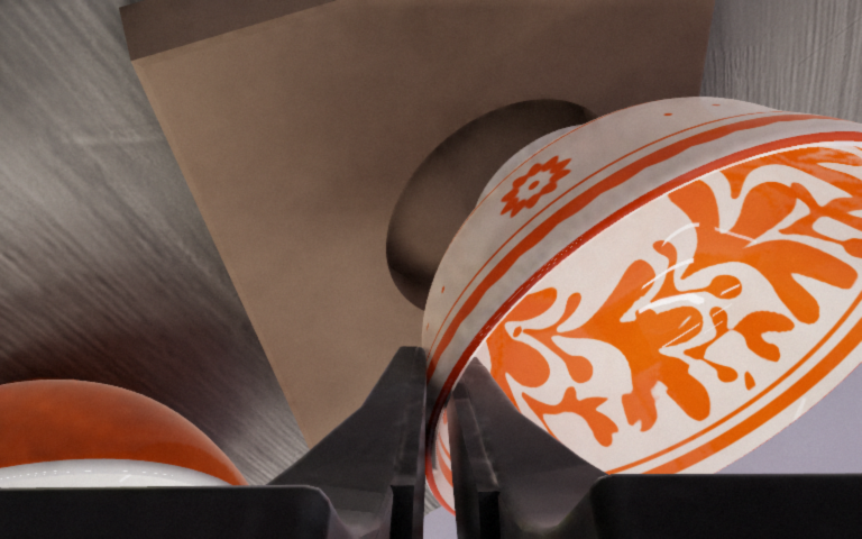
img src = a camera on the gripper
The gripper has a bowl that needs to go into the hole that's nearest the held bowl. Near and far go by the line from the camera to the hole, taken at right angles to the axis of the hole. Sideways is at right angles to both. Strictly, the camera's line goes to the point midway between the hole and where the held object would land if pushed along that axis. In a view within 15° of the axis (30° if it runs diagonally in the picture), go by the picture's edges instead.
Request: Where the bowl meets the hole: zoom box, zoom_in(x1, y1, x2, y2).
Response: zoom_in(290, 0, 790, 500)
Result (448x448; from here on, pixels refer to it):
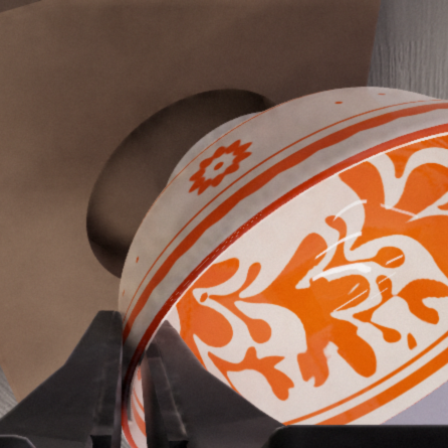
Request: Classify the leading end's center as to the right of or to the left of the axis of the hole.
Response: Right
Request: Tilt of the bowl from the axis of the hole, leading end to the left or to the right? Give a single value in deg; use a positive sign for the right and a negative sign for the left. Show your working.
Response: Leading end at (240, 185)
50 mm back along its center line: (335, 309)
If it were straight, that would be at (347, 300)
The difference has a component of 14.6 px to the left
At about 4.25 px/mm, that's 14.6 / 4.25 = 3.4 mm
Its tail end leans asin(3.4 / 50) = 4° that way, so its leading end points to the right
Final answer: +4
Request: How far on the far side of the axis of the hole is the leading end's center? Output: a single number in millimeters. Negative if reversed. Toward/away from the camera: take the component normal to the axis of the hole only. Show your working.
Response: Leading end at (240, 185), hole at (196, 197)
Gap along the axis ≈ 7.9 mm
Pushed straight in, it lands at (226, 170)
Its miss has a component of 0.2 px nearer to the camera
Scale that way ≈ 2.25 px/mm
Offset = 0.2 / 2.25 = 0.1 mm
Final answer: -0.1
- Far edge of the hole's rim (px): (244, 249)
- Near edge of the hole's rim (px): (133, 129)
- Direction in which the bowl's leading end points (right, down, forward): [-0.33, -0.65, 0.68]
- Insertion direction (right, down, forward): [-0.39, -0.61, 0.69]
